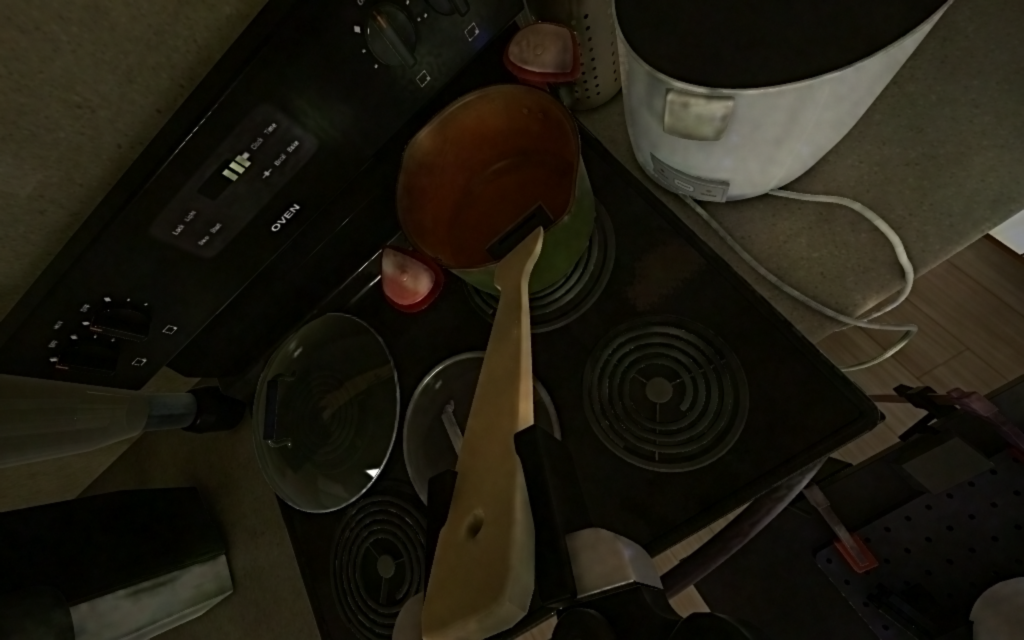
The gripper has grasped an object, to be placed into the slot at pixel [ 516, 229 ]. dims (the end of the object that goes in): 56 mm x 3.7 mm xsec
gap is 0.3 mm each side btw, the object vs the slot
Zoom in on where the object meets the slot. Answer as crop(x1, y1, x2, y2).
crop(420, 180, 610, 370)
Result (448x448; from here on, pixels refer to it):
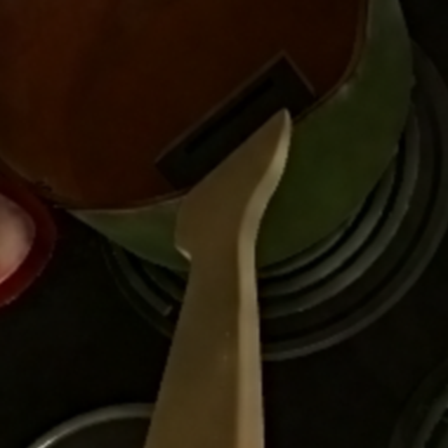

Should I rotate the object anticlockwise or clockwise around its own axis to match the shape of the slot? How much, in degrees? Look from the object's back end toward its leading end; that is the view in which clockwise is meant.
3° clockwise

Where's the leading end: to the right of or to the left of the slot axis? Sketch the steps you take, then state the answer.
Leading end at (235, 152), slot at (228, 117)
Gap along the axis ≈ 88.3 mm
Pushed straight in, it lands at (244, 114)
Its miss has a component of 16.3 px to the right
Scale that way ≈ 1.97 px/mm
Offset = 16.3 / 1.97 = 8.3 mm
Answer: right

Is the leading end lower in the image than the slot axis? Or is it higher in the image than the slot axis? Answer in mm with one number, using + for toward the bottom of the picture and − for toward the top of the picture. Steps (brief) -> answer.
Leading end at (235, 152), slot at (228, 117)
Gap along the axis ≈ 88.3 mm
Pushed straight in, it lands at (244, 114)
Its miss has a component of 3.2 px toward the top of the picture
Scale that way ≈ 2.01 px/mm
Offset = 3.2 / 2.01 = 1.6 mm
Answer: -1.6

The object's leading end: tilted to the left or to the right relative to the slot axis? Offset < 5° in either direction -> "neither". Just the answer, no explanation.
neither

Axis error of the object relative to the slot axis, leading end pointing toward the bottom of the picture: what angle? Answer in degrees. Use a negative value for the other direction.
-1

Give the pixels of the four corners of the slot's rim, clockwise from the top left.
(183, 148), (269, 77), (274, 84), (188, 155)

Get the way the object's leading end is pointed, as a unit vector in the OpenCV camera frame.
[0.05, -0.44, 0.90]

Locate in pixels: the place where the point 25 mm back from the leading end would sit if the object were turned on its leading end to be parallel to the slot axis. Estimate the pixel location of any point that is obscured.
(231, 167)

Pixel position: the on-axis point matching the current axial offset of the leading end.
(215, 156)
